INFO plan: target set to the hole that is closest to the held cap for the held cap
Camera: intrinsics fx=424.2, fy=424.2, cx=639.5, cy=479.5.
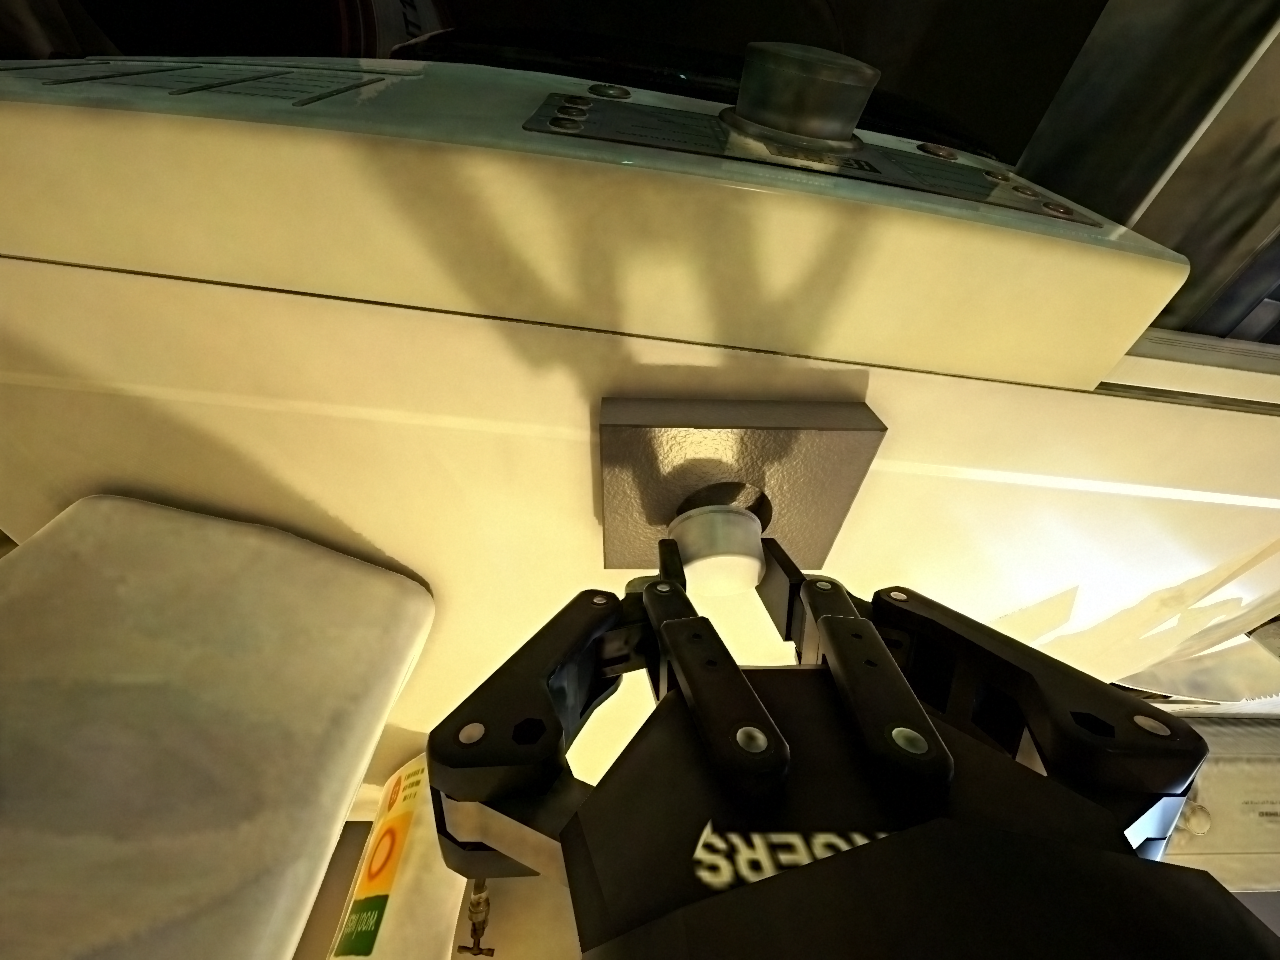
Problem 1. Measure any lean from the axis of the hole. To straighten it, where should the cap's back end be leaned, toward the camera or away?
It should be leaned toward the camera.

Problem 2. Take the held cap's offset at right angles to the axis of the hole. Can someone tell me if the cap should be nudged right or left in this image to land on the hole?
It should be nudged right.

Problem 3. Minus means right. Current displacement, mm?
5 mm

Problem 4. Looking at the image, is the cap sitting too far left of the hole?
Yes

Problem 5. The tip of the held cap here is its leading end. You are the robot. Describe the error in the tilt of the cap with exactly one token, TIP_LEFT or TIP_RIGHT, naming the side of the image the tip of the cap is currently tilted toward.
TIP_RIGHT

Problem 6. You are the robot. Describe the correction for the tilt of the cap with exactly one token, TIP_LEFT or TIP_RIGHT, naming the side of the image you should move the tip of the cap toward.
TIP_LEFT

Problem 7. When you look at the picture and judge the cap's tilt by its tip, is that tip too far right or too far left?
The tip is too far right.
